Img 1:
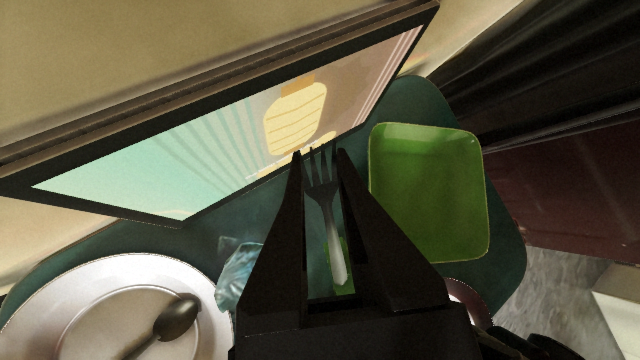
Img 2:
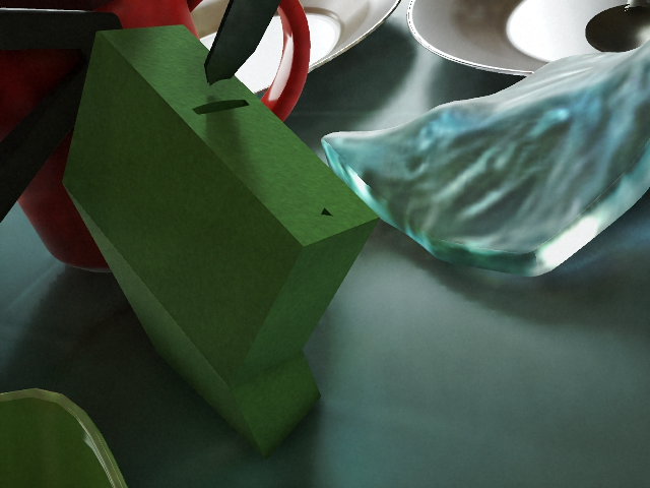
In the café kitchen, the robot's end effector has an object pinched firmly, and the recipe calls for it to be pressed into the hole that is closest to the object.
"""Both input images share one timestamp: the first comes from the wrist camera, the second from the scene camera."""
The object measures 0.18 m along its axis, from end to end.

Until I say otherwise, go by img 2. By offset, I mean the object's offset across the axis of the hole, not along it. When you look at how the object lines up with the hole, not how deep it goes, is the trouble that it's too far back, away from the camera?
Yes
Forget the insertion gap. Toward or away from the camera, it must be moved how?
Toward the camera
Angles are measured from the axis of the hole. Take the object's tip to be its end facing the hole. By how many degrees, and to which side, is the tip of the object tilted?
4° to the left
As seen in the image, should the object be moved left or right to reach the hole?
Right
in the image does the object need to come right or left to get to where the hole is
right
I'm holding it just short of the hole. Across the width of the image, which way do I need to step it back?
To the right.
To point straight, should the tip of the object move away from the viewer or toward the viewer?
toward
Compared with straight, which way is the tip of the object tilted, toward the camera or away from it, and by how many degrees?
Away from the camera, 19°
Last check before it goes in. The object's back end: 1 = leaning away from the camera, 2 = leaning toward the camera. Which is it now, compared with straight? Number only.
2
